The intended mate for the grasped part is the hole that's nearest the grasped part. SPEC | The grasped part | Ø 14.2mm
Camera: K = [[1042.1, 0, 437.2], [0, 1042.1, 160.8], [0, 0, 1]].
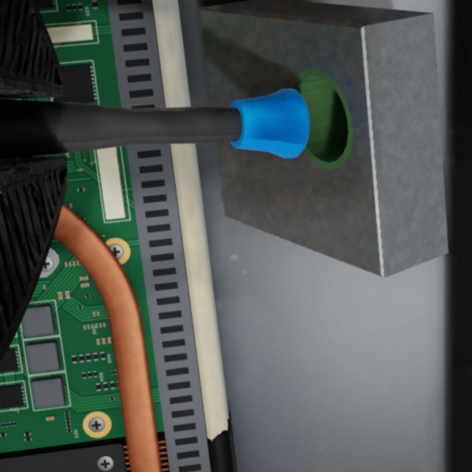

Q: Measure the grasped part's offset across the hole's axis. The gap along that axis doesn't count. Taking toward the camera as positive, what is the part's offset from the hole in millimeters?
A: -1.6 mm
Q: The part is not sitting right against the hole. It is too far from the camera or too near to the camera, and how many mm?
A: Too far from the camera, by 1.6 mm.
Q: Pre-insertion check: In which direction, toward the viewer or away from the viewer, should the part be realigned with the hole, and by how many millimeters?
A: Toward the viewer, 1.6 mm
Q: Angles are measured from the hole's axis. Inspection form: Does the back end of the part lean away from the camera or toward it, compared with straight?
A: The back end leans 8° away from the camera.
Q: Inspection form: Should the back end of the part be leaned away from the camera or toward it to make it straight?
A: The back end should be leaned 8° toward the camera.
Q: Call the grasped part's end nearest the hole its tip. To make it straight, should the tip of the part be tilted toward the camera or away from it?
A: The tip should be tilted 8° away from the camera.
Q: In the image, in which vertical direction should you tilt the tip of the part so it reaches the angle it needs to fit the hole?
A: Up
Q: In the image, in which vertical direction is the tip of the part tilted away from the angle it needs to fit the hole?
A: Down
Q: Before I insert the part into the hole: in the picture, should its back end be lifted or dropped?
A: Dropped
